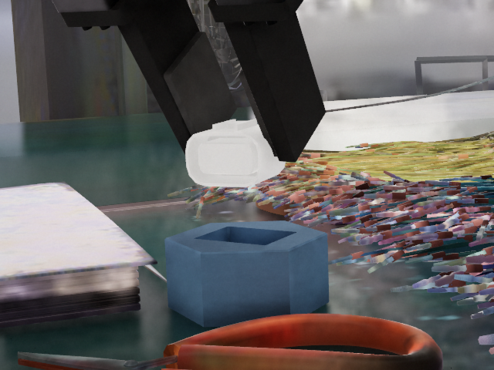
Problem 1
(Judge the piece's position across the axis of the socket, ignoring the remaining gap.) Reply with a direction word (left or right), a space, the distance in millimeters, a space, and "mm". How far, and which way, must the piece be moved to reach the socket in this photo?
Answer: right 2.1 mm
